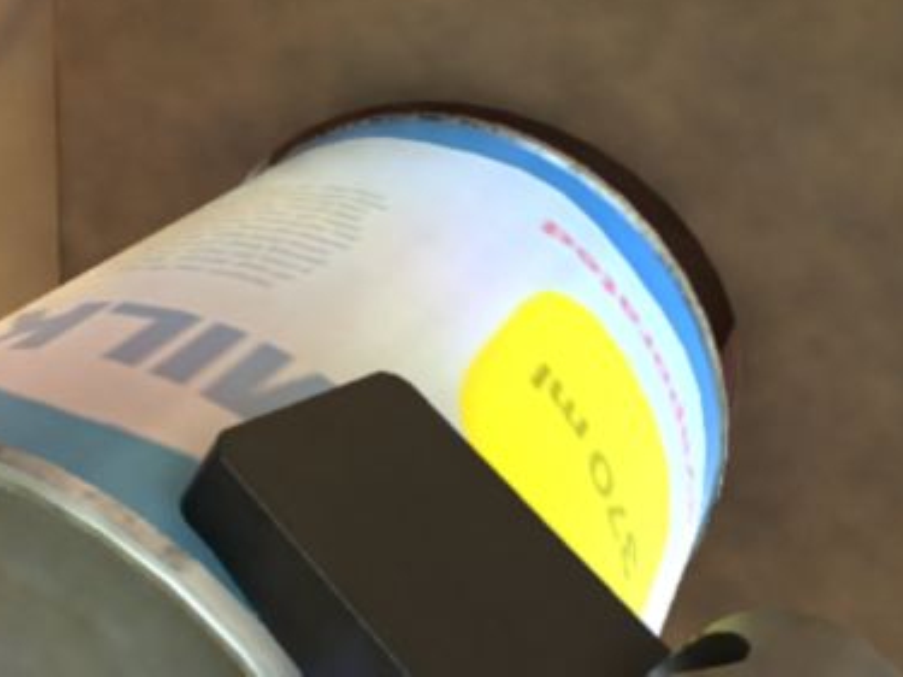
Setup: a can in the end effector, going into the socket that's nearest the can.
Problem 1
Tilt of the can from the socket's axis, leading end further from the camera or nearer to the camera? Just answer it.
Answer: further
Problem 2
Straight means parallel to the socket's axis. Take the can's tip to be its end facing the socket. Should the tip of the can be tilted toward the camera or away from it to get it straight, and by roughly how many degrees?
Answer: Toward the camera, 10°
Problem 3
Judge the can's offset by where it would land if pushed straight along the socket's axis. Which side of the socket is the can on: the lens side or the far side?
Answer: the lens side
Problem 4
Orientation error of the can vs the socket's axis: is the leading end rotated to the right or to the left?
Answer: right
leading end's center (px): [444, 382]
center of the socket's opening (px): [458, 346]
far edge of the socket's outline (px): [392, 538]
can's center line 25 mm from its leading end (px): [372, 465]
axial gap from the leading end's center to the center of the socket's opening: 10 mm
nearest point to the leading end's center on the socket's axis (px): [443, 390]
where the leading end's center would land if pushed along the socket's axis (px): [459, 338]
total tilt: 15 degrees
